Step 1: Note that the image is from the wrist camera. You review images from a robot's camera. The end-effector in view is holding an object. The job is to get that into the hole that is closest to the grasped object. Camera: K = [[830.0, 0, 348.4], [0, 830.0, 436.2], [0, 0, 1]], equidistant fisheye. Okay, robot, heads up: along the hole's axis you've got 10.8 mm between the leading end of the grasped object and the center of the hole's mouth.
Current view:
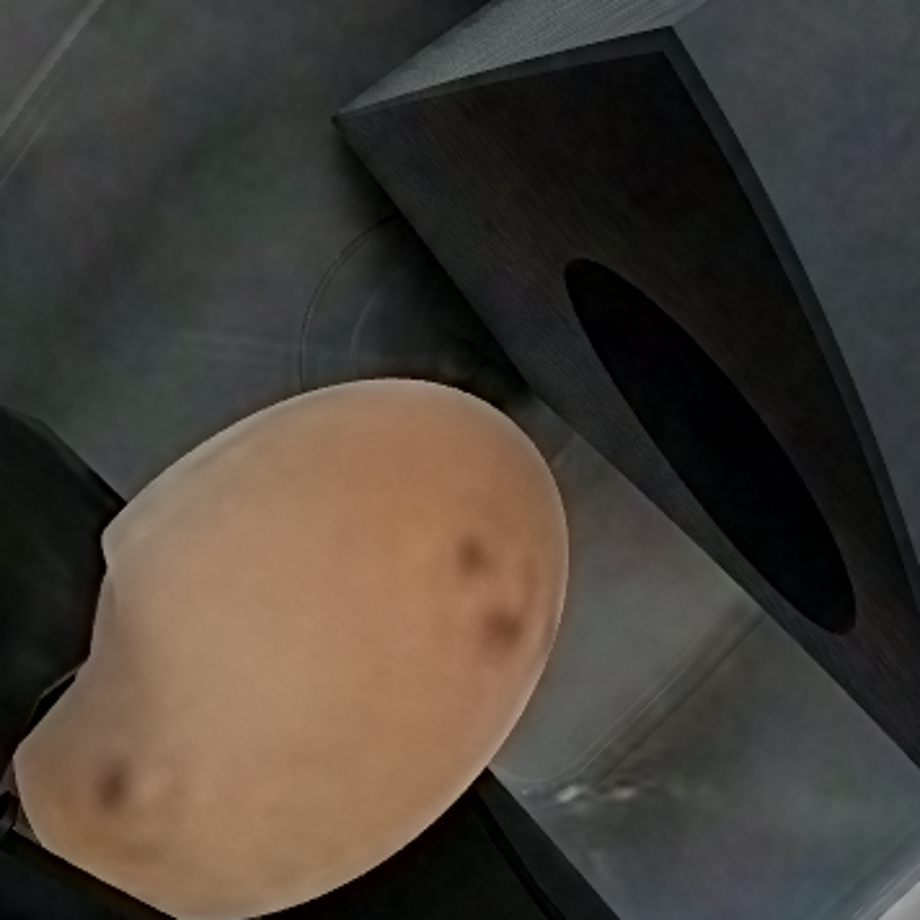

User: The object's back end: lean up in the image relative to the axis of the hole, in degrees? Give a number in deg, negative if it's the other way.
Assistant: -9.0

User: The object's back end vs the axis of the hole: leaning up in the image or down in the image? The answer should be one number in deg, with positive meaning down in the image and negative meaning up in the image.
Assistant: 9.0

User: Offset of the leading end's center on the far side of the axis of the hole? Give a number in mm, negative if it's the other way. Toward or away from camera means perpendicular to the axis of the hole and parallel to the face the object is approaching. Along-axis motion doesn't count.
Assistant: 2.2

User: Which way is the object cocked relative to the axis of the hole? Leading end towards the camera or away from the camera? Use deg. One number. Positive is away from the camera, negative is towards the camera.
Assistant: 4.8

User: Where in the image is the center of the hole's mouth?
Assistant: [707, 453]

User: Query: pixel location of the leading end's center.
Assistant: [517, 427]

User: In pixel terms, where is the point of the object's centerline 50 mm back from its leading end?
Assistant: [115, 825]

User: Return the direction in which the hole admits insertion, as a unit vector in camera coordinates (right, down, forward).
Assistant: [0.78, -0.61, -0.12]

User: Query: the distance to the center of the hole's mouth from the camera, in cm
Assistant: 6.8 cm

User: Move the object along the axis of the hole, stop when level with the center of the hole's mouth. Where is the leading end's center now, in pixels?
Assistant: [618, 347]

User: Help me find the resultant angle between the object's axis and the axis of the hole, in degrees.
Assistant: 10.2°
